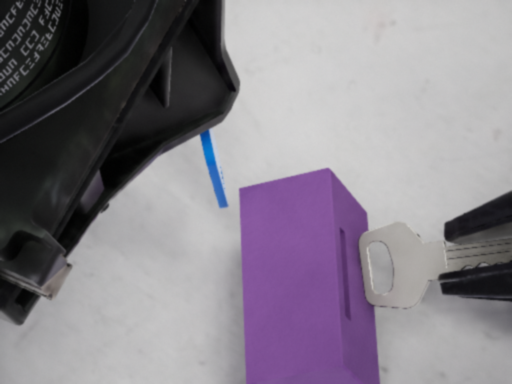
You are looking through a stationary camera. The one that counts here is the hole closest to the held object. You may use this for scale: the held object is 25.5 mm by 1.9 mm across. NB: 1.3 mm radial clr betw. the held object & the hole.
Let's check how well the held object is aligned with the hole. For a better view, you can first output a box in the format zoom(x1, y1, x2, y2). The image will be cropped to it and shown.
zoom(282, 150, 512, 380)
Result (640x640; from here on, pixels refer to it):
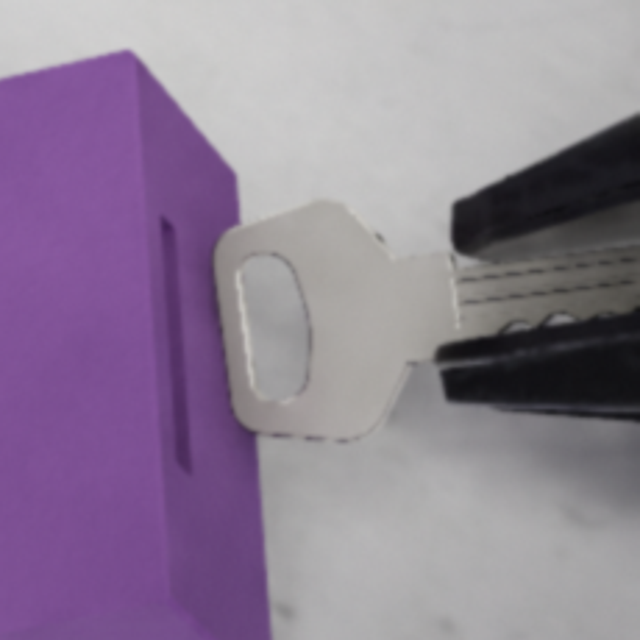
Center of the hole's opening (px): [176, 344]
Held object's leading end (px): [222, 334]
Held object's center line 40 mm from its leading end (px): [597, 287]
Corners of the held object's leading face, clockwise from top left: [207, 237], [212, 236], [237, 430], [232, 431]
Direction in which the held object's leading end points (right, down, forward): [-0.94, 0.13, 0.31]
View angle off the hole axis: 73°
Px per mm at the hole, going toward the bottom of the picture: 9.8
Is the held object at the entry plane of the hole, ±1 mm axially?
Yes
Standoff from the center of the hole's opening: 1 mm
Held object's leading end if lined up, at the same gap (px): [184, 342]
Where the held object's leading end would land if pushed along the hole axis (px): [213, 335]
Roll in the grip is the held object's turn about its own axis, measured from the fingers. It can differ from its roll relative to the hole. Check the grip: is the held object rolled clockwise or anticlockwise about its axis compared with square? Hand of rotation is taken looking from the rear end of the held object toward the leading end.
Anticlockwise
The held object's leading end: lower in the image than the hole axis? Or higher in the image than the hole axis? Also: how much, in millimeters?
0 mm
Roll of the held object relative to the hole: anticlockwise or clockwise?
Anticlockwise
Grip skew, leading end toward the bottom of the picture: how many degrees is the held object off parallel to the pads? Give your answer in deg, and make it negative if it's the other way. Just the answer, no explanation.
1
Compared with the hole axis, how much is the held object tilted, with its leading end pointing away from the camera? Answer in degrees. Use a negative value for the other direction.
-1
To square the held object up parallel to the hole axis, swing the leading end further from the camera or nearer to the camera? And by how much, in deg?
Further, 1°
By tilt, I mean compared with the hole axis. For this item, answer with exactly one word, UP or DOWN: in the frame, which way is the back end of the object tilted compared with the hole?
DOWN
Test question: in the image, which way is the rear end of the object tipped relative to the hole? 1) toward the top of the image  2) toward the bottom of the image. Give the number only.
2
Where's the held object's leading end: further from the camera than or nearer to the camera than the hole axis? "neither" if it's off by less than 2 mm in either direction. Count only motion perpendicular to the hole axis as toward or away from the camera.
Further
